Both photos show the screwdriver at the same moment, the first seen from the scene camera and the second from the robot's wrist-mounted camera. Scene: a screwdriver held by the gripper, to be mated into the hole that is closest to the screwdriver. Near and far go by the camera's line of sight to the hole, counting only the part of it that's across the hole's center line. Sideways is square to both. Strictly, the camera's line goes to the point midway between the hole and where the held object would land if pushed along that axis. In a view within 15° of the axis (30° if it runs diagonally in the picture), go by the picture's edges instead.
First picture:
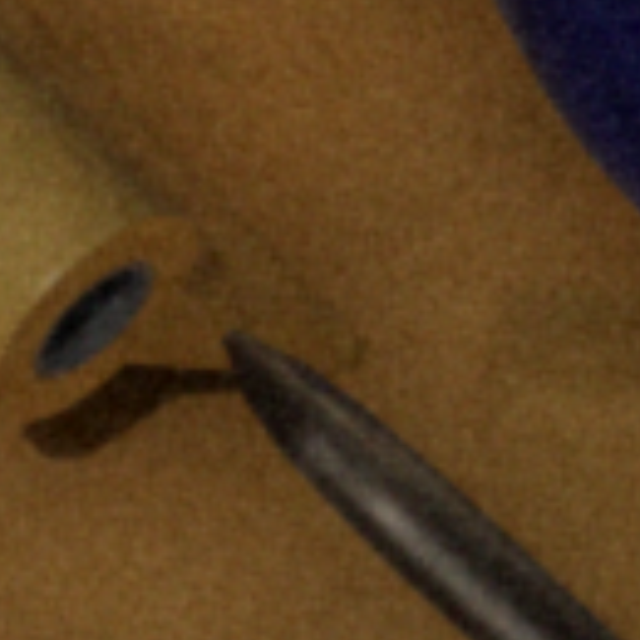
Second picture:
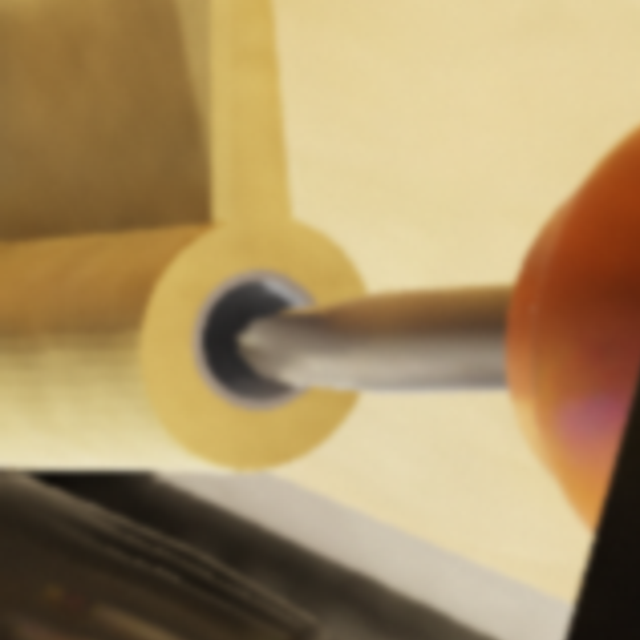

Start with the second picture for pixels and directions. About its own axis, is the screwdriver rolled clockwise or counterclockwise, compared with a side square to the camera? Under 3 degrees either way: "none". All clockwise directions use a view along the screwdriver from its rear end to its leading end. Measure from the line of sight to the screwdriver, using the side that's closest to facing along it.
Counterclockwise
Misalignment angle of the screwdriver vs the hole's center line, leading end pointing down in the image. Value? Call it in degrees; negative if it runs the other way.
-1
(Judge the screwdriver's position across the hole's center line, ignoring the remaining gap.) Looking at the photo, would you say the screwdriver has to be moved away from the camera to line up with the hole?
Yes
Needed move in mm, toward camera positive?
-4.9 mm
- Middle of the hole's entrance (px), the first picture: (93, 320)
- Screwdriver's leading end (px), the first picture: (228, 334)
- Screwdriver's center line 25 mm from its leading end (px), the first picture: (523, 628)
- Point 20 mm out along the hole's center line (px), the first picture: (327, 553)
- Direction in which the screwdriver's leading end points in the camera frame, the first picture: [-0.65, -0.63, 0.42]
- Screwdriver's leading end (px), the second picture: (243, 343)
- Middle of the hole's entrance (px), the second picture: (260, 341)
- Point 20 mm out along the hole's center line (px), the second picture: (439, 335)
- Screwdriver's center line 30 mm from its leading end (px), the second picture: (535, 341)
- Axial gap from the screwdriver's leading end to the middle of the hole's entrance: 6.9 mm
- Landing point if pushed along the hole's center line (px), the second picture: (185, 345)
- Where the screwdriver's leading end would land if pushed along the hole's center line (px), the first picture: (148, 255)
